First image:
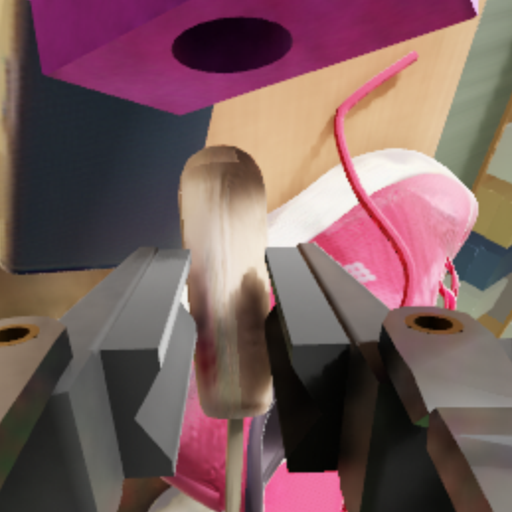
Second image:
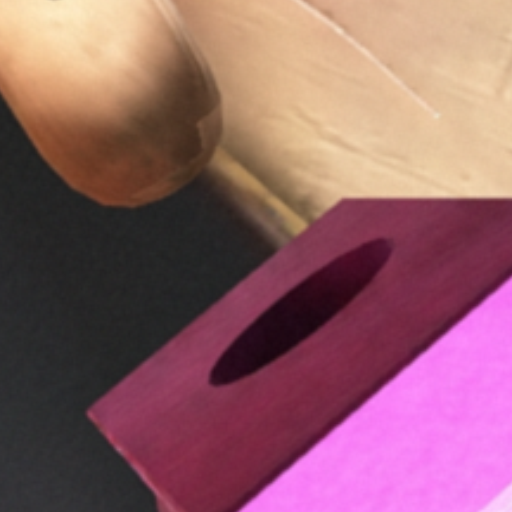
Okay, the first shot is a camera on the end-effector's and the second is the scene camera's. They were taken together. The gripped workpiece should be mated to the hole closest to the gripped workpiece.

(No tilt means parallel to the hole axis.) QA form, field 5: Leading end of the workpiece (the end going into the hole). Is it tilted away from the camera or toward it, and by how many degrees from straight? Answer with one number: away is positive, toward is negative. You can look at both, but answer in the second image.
3°
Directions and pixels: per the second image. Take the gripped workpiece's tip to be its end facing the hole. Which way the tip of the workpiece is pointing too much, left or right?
It points too much to the left.
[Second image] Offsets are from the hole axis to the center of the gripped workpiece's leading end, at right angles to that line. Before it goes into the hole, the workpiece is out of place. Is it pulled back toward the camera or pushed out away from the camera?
Pushed out
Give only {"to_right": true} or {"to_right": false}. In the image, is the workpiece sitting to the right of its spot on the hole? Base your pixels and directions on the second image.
{"to_right": false}
